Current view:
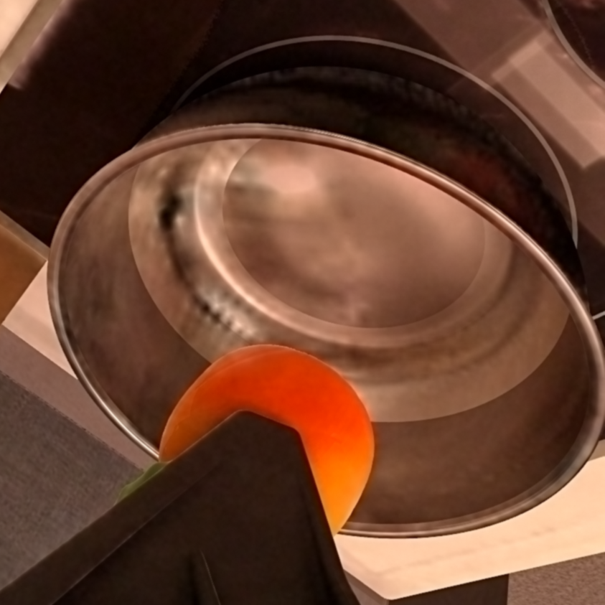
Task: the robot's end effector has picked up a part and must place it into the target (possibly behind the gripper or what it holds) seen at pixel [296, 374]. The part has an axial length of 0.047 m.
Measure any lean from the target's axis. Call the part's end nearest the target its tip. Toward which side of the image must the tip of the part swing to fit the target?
Left
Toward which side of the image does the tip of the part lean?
Right
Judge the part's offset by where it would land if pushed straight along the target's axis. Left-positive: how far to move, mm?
0.9 mm
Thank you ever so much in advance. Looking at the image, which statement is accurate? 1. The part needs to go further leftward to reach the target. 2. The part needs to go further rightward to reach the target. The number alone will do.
1
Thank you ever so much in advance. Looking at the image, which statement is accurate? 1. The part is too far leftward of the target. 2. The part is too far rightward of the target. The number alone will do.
2
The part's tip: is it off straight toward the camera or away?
Away, by 19°.
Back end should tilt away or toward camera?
away
